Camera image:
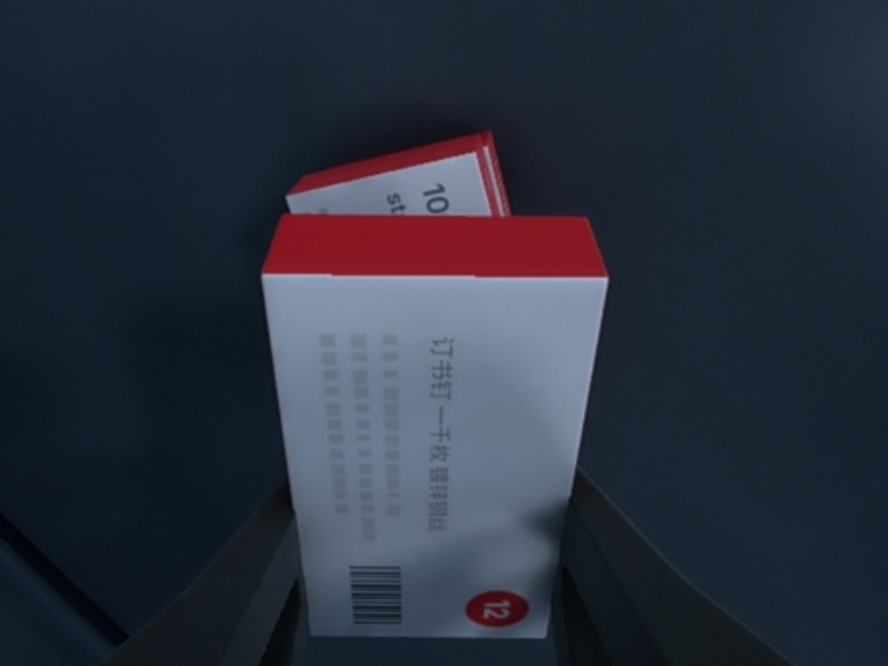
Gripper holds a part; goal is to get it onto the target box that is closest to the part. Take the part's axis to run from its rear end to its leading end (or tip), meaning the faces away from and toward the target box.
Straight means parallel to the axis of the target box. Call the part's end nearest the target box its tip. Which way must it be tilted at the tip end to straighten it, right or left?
right

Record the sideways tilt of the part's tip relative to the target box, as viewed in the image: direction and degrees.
Left, 8.3°

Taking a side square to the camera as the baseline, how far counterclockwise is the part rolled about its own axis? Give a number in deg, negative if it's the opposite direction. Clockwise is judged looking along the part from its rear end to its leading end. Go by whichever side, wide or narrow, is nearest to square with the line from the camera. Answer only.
-0.6

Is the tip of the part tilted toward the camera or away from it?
toward

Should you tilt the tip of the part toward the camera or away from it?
away

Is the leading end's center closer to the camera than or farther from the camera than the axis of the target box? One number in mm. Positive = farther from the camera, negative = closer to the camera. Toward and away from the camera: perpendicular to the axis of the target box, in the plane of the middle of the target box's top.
-8.2

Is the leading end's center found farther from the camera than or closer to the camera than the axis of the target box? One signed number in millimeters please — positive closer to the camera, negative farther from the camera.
8.2

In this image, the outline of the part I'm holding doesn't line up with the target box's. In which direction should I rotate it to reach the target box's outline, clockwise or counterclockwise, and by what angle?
Counterclockwise, 16.5°.

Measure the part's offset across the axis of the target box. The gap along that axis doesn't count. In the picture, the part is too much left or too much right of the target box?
Too much right

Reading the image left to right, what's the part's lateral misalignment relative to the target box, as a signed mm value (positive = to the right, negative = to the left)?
+3.5 mm

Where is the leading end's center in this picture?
[431, 418]

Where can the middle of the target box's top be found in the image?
[427, 337]

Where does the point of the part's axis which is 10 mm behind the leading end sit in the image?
[430, 474]

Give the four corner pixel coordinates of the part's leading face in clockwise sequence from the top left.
[281, 211], [587, 215], [536, 563], [320, 561]

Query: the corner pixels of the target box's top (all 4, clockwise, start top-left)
[281, 194], [477, 148], [557, 466], [386, 490]

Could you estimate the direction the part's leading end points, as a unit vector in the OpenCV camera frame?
[0.00, -0.53, 0.85]

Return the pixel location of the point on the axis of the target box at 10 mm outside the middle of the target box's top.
[420, 365]

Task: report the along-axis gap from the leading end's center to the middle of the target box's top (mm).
36.0

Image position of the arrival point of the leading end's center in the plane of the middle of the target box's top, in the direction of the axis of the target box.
[453, 304]

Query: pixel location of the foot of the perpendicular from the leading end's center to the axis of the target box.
[397, 458]

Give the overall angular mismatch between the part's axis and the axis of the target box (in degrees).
12.3
